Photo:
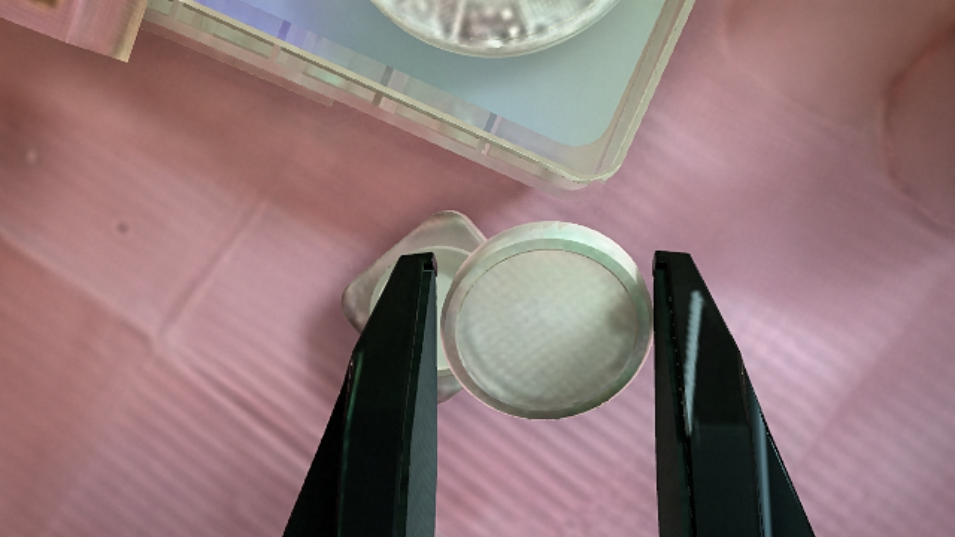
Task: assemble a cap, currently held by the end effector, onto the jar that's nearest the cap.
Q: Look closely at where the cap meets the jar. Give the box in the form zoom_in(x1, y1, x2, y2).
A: zoom_in(220, 7, 750, 537)
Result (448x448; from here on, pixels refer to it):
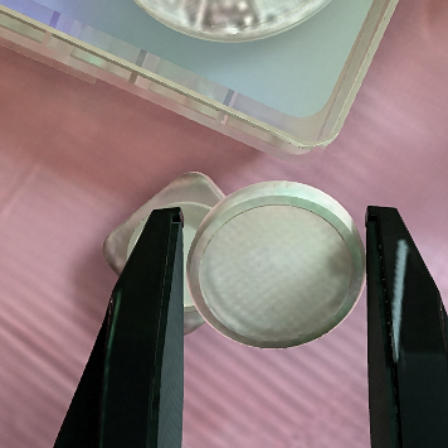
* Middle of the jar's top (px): x=182, y=257
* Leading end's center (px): x=275, y=260
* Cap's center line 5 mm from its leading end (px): x=275, y=271
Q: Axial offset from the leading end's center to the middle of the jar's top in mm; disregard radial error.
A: Unclear when looking along the axis: roughly 22 to 40 mm. A look from the side would settle it.
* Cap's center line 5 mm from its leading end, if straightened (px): x=275, y=264
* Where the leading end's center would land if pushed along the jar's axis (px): x=276, y=241
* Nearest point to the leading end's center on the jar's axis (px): x=160, y=280
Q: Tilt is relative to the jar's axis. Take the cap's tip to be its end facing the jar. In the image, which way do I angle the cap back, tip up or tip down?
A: Tip down
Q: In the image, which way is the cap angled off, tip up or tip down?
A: Tip up
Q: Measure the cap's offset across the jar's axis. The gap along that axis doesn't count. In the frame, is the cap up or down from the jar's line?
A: It's up from the line in the frame.
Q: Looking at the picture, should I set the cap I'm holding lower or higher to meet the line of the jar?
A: lower
